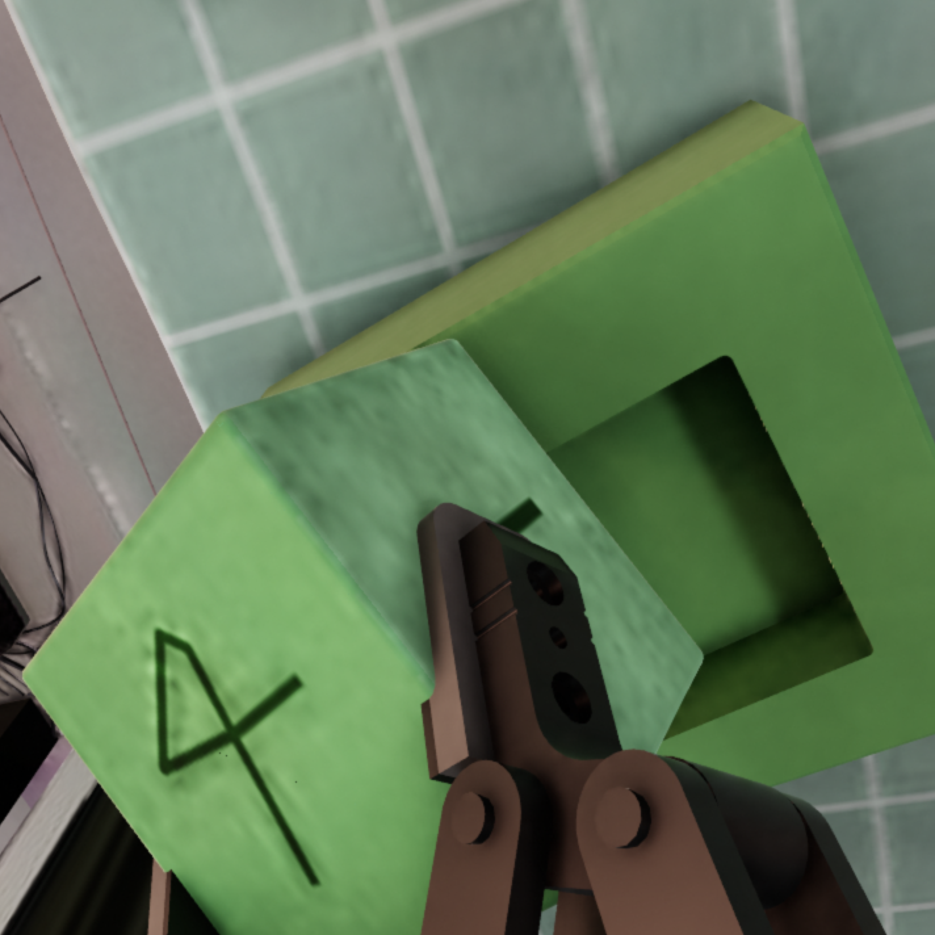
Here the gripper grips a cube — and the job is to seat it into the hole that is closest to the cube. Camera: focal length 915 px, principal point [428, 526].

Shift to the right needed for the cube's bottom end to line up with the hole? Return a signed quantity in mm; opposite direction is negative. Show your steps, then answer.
Leading end at [460, 596], hole at [641, 593]
Gap along the axis ≈ 18.3 mm
Pushed straight in, it lands at [467, 548]
Its miss has a component of 174.1 px to the left
Scale that way ≈ 4.76 px/mm
Offset = 174.1 / 4.76 = 36.6 mm
Answer: 36.6
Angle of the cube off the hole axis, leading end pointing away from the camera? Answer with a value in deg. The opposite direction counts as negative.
10
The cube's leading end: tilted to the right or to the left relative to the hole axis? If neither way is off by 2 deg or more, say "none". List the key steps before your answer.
Leading end at [460, 596]
50 mm back along its center line: [312, 722]
If it were straight, that would be at [429, 783]
The difference has a component of 116.4 px to the left
At about 6.63 px/mm, that's 116.4 / 6.63 = 17.6 mm
Its back end leans asin(17.6 / 50) = 21° that way, so its leading end points to the right
Answer: Right
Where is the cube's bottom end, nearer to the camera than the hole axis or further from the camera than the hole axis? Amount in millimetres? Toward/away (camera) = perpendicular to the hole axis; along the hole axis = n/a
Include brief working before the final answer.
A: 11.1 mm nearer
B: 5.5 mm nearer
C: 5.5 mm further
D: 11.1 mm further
Leading end at [460, 596], hole at [641, 593]
Gap along the axis ≈ 18.3 mm
Pushed straight in, it lands at [467, 548]
Its miss has a component of 44.6 px nearer to the camera
Scale that way ≈ 4.01 px/mm
Offset = 44.6 / 4.01 = 11.1 mm
Answer: A
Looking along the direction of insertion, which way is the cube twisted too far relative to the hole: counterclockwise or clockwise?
counterclockwise
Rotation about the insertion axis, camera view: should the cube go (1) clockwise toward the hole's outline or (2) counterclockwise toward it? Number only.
1
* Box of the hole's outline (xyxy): [397, 353, 881, 774]
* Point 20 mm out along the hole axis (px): [650, 650]
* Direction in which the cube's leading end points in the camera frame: [0.47, -0.31, 0.83]
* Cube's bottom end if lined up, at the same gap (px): [649, 645]
